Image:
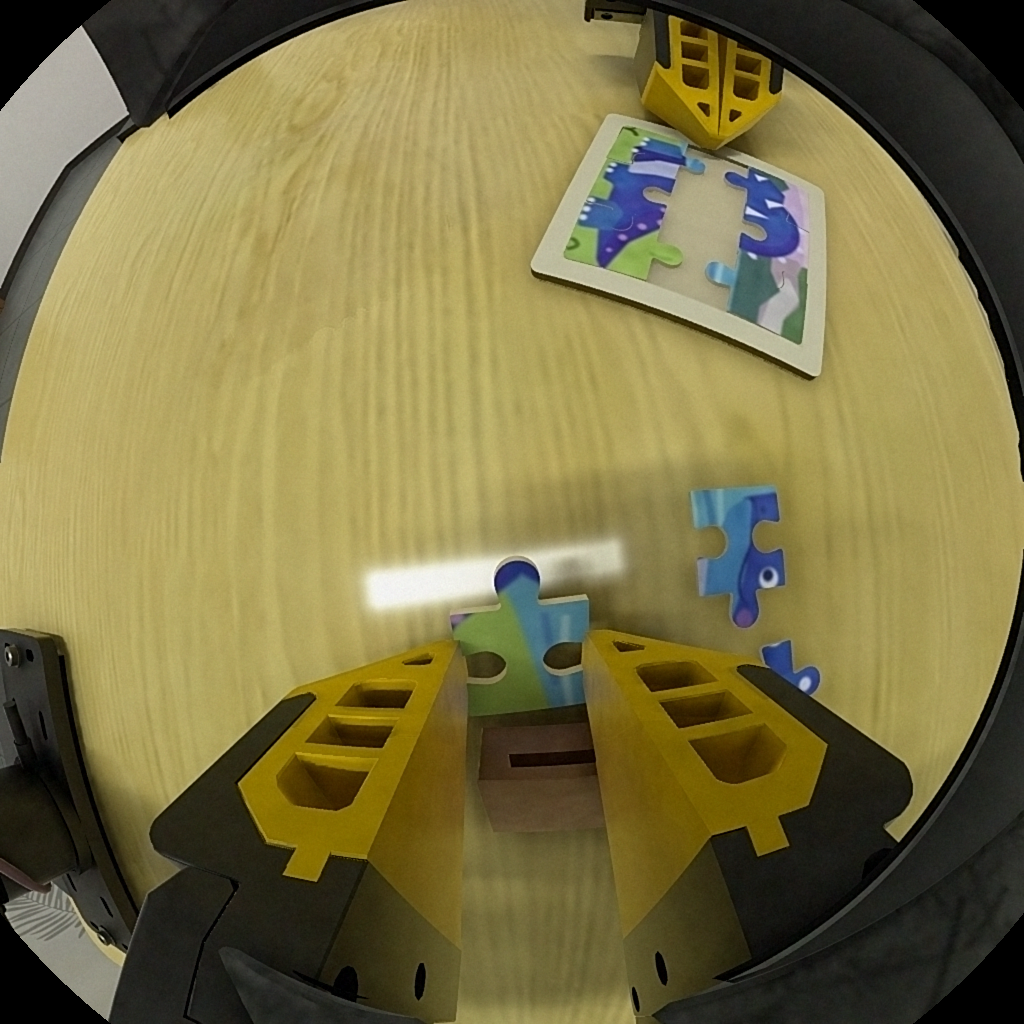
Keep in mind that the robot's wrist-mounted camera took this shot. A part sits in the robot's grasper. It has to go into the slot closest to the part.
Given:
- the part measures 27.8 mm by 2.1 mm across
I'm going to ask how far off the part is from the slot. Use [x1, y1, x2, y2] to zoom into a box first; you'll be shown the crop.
[330, 480, 700, 850]
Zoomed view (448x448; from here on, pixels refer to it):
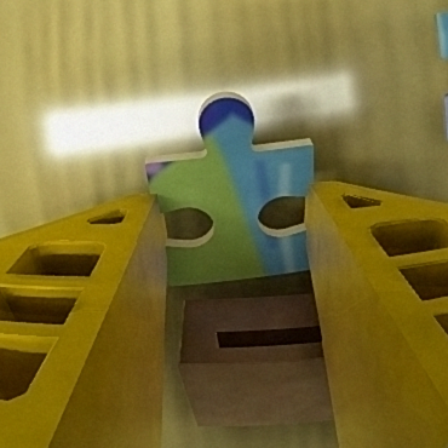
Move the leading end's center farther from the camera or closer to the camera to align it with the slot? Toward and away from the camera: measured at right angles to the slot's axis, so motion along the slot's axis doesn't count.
Closer
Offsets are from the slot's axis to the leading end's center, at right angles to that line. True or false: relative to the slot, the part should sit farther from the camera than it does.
False
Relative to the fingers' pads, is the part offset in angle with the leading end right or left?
Right
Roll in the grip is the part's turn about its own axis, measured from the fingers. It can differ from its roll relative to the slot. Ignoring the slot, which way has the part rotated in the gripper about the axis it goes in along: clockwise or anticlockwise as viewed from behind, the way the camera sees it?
anticlockwise
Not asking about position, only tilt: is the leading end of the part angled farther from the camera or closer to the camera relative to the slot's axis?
Closer
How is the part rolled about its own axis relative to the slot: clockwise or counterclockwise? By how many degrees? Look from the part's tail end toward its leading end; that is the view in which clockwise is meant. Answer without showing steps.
6 deg counterclockwise
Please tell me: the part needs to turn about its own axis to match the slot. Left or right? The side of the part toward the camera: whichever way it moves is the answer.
Left
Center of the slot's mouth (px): [297, 335]
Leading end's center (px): [240, 275]
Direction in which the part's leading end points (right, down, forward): [0.09, 0.93, 0.35]
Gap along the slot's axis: 3.3 mm
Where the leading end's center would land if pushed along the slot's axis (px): [241, 285]
